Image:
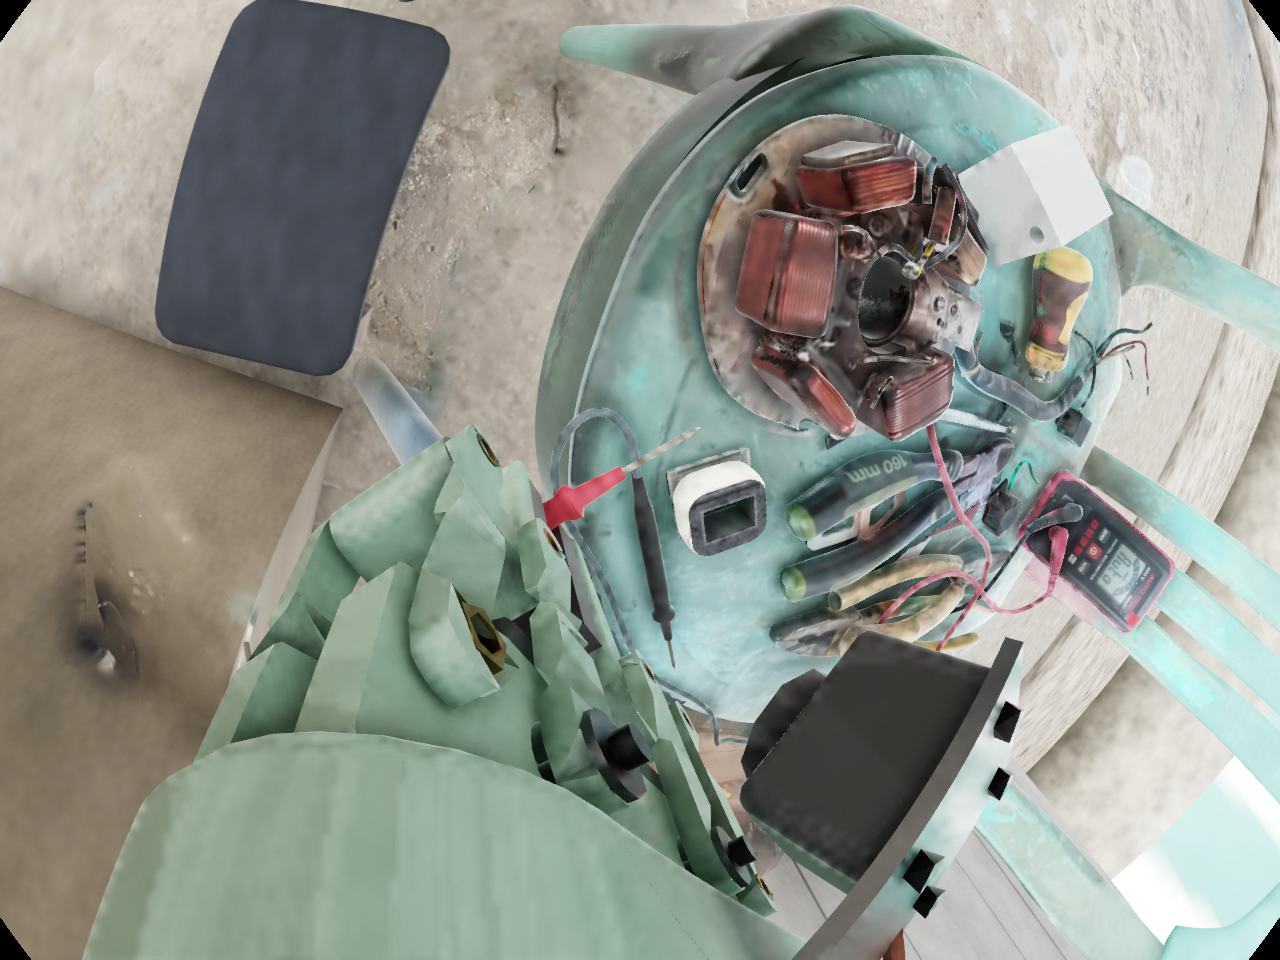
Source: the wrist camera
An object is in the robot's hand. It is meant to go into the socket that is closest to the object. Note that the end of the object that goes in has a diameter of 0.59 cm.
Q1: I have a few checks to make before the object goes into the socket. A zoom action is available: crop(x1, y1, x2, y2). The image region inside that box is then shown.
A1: crop(560, 140, 1110, 690)
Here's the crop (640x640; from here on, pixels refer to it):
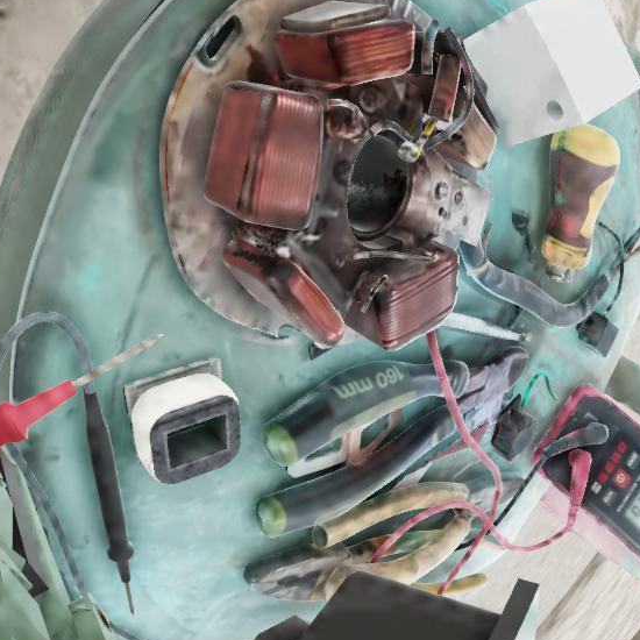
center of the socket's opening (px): (554, 110)
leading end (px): (163, 333)
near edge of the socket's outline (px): (561, 106)
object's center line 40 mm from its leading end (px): (14, 421)
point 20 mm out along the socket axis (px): (522, 128)
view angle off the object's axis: 82 degrees
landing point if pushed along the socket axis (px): (553, 107)
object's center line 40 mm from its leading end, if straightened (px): (14, 422)
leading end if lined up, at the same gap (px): (166, 337)
